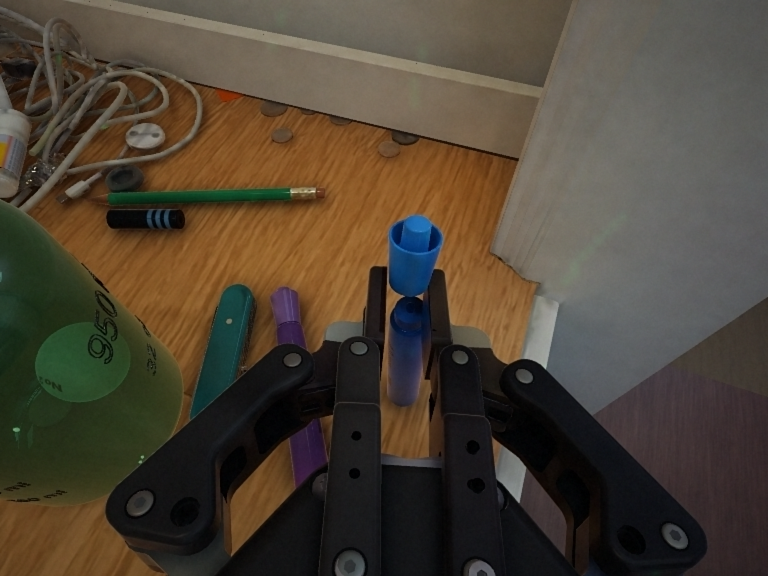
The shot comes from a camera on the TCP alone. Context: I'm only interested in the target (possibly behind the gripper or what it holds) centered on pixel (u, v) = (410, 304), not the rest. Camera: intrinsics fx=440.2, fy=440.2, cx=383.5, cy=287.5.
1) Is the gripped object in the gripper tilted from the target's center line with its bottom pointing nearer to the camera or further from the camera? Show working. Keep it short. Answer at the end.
If it were straight, the gripped object would be seen about 32° from end-on
It's seen about 44° from end-on
Its tail end leans 44 - 32 = 12° further from the camera, so its bottom points nearer to the camera
So: nearer
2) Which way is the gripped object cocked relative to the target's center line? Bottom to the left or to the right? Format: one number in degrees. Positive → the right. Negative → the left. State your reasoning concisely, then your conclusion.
Bottom at (408, 282)
20 mm back along its center line: (415, 240)
If it were straight, that would be at (411, 249)
The difference has a component of 3.2 px to the right
At about 3.08 px/mm, that's 3.2 / 3.08 = 1.0 mm
Its tail end leans asin(1.0 / 20) = 3° that way, so its bottom points to the left
So: -3
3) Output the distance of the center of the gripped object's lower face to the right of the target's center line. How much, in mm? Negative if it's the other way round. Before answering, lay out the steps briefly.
Bottom at (408, 282), target at (410, 304)
Gap along the axis ≈ 13.0 mm
Pushed straight on, it lands at (407, 300)
Its miss has a component of 4.2 px to the left
Scale that way ≈ 2.6 px/mm
Offset = 4.2 / 2.6 = 1.6 mm
So: -1.6
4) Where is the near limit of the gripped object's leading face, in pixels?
(407, 297)
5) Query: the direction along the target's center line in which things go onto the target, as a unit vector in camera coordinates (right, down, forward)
[0.00, 0.52, 0.85]
